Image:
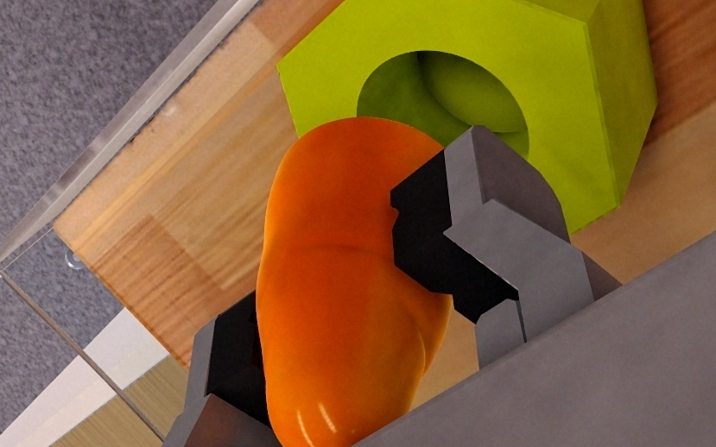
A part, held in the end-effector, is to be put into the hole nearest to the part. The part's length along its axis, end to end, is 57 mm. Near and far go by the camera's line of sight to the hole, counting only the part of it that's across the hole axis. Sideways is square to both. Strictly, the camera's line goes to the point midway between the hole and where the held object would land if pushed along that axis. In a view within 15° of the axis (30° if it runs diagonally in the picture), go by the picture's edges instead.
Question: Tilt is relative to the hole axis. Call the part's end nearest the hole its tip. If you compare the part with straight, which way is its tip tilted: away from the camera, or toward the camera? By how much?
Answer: Away from the camera, 7 degrees

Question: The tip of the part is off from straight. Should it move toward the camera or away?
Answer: toward

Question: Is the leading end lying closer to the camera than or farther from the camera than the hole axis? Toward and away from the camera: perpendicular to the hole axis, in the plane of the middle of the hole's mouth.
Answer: Closer

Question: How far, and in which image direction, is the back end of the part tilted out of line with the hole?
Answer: 11° to the right

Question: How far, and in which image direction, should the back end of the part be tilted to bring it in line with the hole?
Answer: 11° to the left
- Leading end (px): (373, 204)
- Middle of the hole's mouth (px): (439, 133)
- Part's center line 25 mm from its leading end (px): (347, 297)
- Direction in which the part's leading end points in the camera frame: [0.21, -0.48, 0.85]
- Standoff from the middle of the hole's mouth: 29.8 mm
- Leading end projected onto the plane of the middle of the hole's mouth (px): (433, 123)
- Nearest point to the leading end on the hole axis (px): (380, 215)
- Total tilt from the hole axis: 13°
